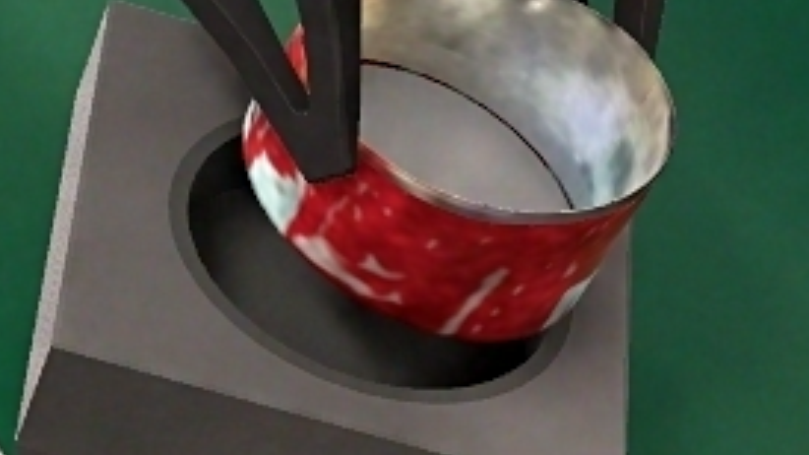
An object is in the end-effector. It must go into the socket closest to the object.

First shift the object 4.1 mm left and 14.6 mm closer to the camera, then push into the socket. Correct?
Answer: No. Swing the object's rear end 7 deg left, pivoting on its leading end. Then make that move, and guide it straight in.
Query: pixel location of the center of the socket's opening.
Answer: (372, 251)
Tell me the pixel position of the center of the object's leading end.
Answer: (414, 199)
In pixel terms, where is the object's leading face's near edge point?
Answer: (366, 312)
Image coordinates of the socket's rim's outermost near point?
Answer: (321, 368)
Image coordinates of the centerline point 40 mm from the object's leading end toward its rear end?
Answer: (493, 76)
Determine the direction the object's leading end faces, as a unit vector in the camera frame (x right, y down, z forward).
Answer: [-0.39, 0.62, 0.68]
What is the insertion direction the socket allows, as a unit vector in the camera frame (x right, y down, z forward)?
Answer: [-0.27, 0.68, 0.68]
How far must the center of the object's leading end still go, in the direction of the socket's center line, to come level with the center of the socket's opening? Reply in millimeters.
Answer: 6.6 mm
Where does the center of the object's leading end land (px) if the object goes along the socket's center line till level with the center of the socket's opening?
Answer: (405, 220)
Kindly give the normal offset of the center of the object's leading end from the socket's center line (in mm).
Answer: 15.2 mm
